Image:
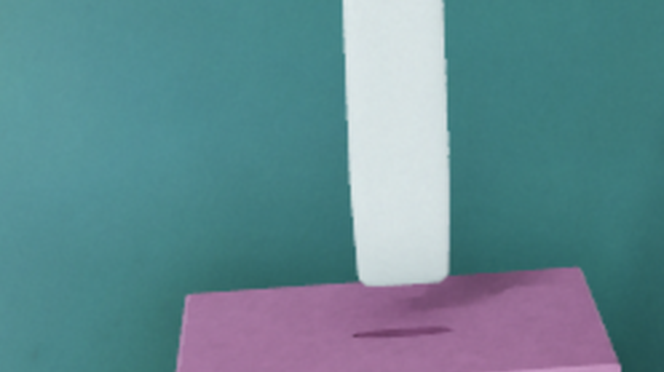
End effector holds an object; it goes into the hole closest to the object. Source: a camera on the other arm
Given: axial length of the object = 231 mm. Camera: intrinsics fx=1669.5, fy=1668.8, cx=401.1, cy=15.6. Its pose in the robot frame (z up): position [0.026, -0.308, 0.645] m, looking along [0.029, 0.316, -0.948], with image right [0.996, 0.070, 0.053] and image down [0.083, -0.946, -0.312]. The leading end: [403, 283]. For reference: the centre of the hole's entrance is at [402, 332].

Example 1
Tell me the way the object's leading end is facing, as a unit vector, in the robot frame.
[0.13, -0.80, -0.58]
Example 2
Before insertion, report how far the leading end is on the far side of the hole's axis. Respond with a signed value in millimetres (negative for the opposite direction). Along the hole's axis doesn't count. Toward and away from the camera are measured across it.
+6.7
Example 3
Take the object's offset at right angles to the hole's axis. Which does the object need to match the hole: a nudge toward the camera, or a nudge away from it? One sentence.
It needs a nudge toward the camera.
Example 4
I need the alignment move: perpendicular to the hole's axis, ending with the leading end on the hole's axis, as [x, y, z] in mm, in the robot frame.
[-0.5, -3.9, 5.5]
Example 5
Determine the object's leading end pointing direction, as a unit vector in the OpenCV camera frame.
[0.04, 0.95, 0.30]
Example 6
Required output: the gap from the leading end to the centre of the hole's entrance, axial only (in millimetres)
6.6 mm
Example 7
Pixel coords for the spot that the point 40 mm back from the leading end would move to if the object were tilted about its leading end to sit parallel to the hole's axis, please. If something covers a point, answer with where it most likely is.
[393, 78]
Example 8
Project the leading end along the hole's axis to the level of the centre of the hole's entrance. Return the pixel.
[405, 316]
